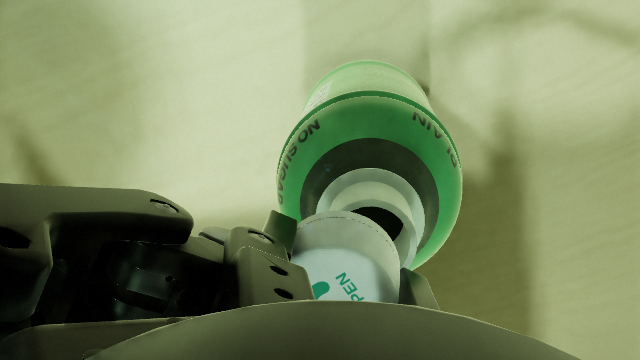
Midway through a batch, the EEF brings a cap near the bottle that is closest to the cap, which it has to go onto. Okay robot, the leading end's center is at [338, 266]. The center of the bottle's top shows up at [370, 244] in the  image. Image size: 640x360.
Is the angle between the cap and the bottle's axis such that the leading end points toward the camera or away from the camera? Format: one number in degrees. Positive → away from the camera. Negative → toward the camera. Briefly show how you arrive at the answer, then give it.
Leading end at [338, 266]
10 mm back along its center line: [335, 284]
If it were straight, that would be at [337, 281]
The difference has a component of 3.1 px away from the camera
At about 3.89 px/mm, that's 3.1 / 3.89 = 0.8 mm
Its rear end leans asin(0.8 / 10) = 5° that way, so its leading end points toward the camera
=> -5

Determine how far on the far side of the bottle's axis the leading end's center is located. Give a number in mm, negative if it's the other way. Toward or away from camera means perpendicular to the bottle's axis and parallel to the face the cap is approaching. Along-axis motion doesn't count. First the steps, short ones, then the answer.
Leading end at [338, 266], bottle at [370, 244]
Gap along the axis ≈ 13.5 mm
Pushed straight on, it lands at [340, 248]
Its miss has a component of 5.3 px away from the camera
Scale that way ≈ 3.5 px/mm
Offset = 5.3 / 3.5 = 1.5 mm
=> 1.5

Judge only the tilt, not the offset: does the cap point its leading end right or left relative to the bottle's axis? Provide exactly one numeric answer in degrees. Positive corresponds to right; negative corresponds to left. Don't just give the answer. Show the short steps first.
Leading end at [338, 266]
10 mm back along its center line: [335, 284]
If it were straight, that would be at [337, 281]
The difference has a component of 1.7 px left
At about 4.17 px/mm, that's 1.7 / 4.17 = 0.4 mm
Its rear end leans asin(0.4 / 10) = 2° that way, so its leading end points right
=> 2

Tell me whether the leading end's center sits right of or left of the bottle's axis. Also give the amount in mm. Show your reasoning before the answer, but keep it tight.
Leading end at [338, 266], bottle at [370, 244]
Gap along the axis ≈ 13.5 mm
Pushed straight on, it lands at [340, 248]
Its miss has a component of 30.0 px left
Scale that way ≈ 3.7 px/mm
Offset = 30.0 / 3.7 = 8.1 mm
=> 8.1 mm left

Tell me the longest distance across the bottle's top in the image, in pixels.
94

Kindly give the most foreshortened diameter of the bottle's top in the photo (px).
88

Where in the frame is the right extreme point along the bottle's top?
[417, 245]

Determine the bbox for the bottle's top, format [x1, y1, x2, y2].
[323, 199, 417, 287]

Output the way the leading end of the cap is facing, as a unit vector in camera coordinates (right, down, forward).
[0.10, -0.32, 0.94]
